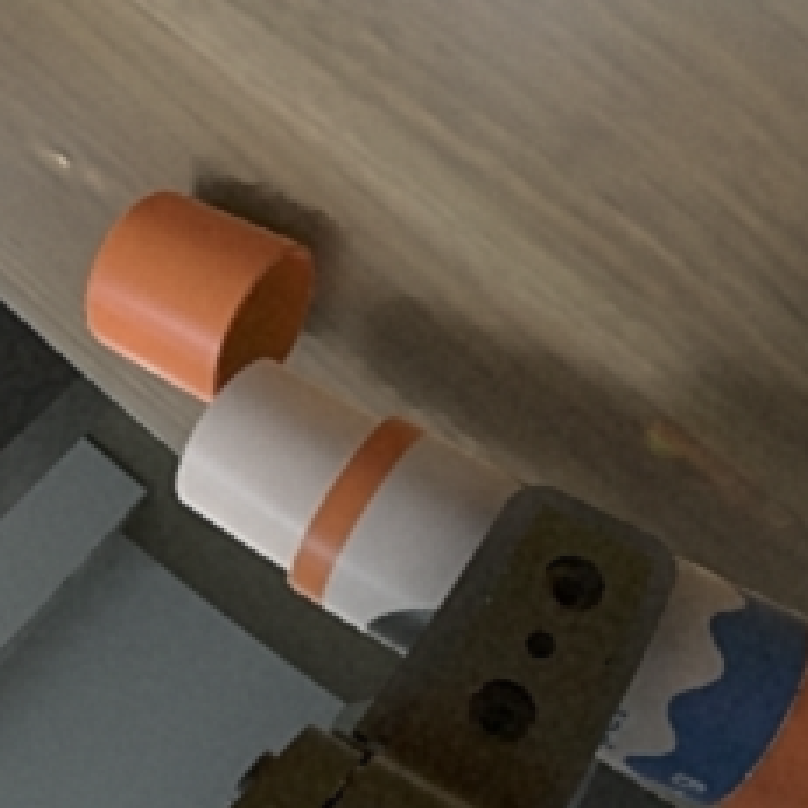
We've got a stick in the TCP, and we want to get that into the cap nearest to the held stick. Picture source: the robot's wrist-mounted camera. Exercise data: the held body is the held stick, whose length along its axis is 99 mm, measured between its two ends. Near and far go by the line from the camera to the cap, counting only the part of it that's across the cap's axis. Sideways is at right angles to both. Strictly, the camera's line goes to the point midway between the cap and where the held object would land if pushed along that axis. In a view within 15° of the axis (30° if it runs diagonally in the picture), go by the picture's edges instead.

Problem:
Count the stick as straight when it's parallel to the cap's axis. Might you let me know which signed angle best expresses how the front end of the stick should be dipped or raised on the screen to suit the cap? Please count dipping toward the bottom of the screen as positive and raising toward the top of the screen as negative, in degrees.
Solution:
+3°
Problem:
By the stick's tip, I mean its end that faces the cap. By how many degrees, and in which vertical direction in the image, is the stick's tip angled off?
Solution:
3° up
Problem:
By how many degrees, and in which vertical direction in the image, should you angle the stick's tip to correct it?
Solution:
3° down
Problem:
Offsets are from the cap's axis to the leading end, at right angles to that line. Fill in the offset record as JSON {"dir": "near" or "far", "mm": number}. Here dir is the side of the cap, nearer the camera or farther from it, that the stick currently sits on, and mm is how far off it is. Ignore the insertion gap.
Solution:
{"dir": "near", "mm": 3.1}
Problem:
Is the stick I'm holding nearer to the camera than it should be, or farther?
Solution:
It's nearer than it should be.
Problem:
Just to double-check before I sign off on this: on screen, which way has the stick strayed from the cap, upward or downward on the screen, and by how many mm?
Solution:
Downward, 16.1 mm
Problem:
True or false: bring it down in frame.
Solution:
False
